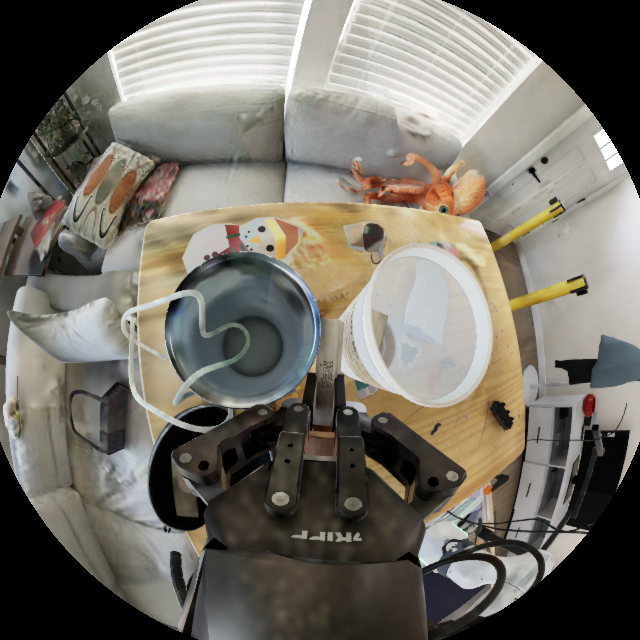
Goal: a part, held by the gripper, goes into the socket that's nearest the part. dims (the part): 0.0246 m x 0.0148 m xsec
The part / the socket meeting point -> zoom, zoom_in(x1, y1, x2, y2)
zoom_in(230, 300, 400, 470)
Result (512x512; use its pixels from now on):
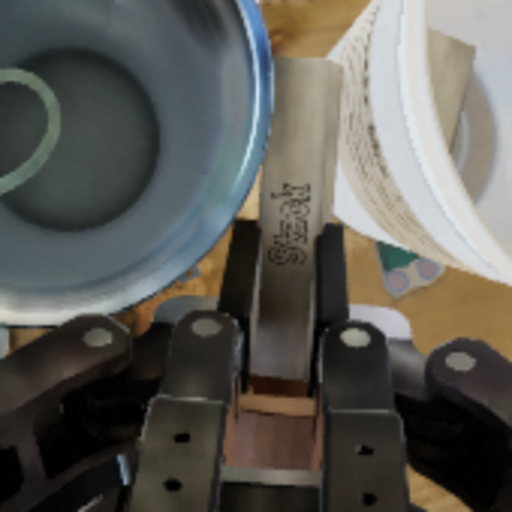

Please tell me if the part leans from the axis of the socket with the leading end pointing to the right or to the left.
right

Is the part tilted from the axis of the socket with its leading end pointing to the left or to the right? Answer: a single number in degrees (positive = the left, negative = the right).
-1.8

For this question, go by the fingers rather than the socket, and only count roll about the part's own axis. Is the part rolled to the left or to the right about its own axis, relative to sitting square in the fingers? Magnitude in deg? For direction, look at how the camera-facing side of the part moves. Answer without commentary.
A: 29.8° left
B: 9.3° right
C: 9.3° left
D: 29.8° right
C

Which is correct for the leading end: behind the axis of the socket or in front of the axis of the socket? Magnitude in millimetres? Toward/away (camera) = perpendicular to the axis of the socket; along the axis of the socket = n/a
Hard to tell from this view: somewhere between 10.0 mm in front and 5.0 mm behind. I'd look again from closer, or from another side.

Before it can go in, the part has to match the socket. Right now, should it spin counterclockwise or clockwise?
counterclockwise

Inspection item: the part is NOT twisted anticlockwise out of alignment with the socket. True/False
True

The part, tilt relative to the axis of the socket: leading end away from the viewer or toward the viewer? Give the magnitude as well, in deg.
10.8° away

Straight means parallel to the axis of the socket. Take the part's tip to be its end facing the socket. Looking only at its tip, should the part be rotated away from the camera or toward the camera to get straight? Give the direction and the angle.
Toward the camera, 10.8°

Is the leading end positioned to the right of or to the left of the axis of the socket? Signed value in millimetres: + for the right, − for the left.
-0.1

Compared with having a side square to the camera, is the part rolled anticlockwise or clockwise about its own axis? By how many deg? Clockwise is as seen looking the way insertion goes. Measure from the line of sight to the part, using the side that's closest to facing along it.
8.5° clockwise

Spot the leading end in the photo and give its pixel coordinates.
(286, 360)

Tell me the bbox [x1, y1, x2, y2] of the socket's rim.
[244, 370, 330, 399]

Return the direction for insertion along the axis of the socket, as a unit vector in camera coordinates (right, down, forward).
[-0.11, 0.97, -0.23]

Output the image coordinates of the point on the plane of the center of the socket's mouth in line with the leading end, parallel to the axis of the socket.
(284, 384)
